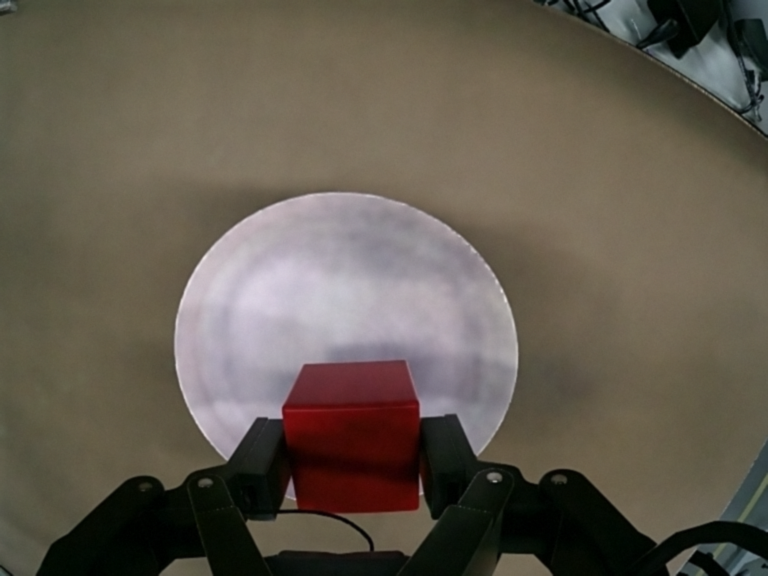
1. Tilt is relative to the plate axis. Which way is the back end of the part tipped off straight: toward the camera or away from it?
The back end is tipped toward the camera.

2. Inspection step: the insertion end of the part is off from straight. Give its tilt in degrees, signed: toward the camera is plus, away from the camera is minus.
-6.0°

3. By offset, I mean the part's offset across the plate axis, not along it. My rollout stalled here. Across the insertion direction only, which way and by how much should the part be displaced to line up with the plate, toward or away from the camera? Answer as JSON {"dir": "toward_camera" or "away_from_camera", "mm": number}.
{"dir": "toward_camera", "mm": 8.3}

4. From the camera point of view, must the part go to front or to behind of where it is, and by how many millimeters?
To front, 8.3 mm

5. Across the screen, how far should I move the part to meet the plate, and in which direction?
10.1 mm to the left
